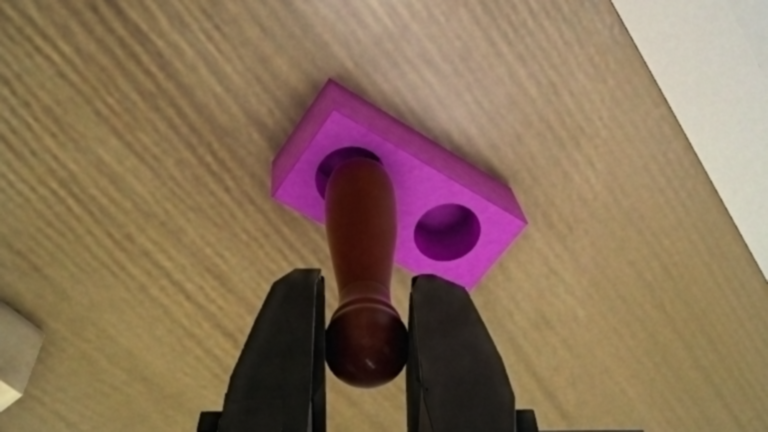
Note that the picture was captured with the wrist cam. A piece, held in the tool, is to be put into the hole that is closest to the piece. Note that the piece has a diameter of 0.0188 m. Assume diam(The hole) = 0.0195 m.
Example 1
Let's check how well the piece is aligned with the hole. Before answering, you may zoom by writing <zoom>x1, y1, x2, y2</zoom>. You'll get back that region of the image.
<zoom>210, 90, 490, 370</zoom>
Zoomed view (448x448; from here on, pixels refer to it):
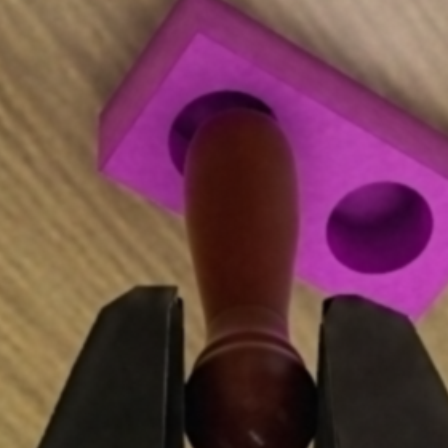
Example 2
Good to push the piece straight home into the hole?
No. Tilt the piece's tail end 4.0° right and 4.2° towards the camera, pivoting on its leading end. Shift the piece 2.2 mm left. Then push it straight in.
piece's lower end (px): (239, 147)
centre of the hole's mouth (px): (225, 142)
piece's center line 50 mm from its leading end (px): (247, 342)
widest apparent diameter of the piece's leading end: 99 px
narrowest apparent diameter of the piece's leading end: 83 px
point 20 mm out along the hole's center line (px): (234, 201)
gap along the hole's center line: 2.0 mm
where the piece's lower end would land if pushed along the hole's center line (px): (238, 141)
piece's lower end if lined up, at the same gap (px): (226, 147)
